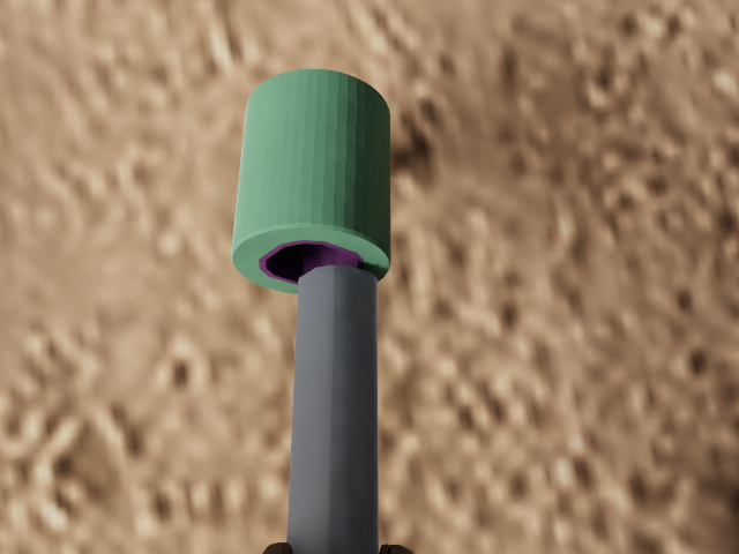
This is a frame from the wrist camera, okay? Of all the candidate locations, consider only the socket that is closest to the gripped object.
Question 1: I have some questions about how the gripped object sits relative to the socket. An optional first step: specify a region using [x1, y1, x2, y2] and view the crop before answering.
[90, 124, 520, 554]
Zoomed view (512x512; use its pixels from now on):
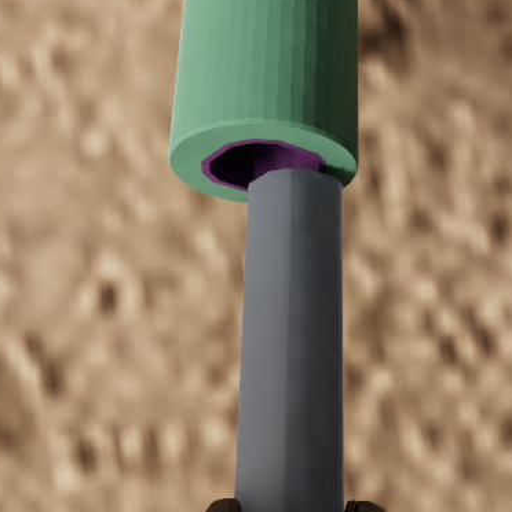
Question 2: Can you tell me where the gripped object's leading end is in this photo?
(295, 188)
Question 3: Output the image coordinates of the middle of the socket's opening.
(263, 168)
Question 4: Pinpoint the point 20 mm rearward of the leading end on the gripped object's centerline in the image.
(292, 337)
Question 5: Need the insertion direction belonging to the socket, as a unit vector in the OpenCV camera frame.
[0.01, -0.91, 0.42]
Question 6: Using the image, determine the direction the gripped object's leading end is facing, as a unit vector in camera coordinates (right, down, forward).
[0.00, -0.91, 0.41]
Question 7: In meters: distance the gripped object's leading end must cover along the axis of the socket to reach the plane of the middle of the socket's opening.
0.001 m
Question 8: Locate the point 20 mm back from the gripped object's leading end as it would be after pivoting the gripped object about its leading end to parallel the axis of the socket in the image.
(290, 337)
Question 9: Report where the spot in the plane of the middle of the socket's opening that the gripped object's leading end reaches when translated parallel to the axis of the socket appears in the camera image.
(295, 178)
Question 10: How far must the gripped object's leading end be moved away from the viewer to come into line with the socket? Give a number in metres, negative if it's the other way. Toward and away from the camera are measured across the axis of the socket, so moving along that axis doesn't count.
-0.003
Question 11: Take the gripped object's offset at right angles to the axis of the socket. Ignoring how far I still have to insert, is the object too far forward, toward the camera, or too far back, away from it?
It's too far back.
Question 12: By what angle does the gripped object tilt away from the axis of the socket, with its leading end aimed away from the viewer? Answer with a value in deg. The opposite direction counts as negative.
-1
